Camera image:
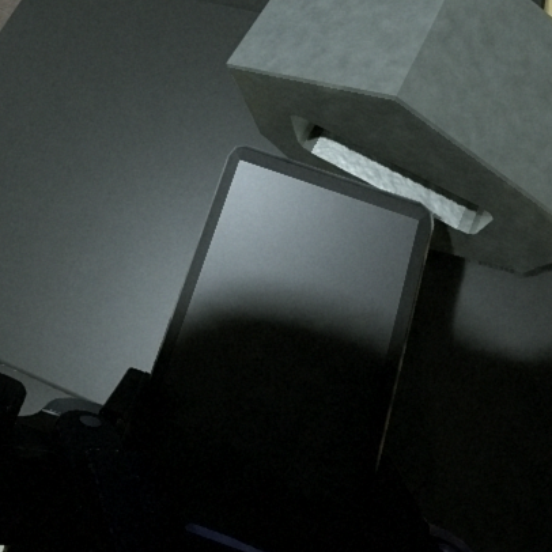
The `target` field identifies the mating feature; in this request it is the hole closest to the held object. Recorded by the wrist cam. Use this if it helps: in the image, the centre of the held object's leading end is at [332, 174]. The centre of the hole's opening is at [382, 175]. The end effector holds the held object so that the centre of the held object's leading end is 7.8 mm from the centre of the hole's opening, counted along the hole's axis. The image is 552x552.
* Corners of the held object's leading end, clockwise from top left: [235, 140], [435, 206], [418, 205], [251, 149]
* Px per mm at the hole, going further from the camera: 0.8
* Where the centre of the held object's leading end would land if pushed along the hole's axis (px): [343, 153]
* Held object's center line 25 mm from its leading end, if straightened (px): [294, 246]

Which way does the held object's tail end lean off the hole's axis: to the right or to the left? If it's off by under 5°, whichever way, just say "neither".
Right

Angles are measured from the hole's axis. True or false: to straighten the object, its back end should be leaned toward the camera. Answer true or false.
true

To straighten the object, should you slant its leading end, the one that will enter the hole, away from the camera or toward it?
away

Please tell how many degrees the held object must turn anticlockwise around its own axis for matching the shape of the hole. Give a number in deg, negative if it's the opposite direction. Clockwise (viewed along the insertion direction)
6

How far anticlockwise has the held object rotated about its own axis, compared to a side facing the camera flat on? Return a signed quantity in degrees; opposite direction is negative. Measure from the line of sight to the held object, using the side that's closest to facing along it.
1

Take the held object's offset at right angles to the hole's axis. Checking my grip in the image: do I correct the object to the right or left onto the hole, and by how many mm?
Right, 14.4 mm
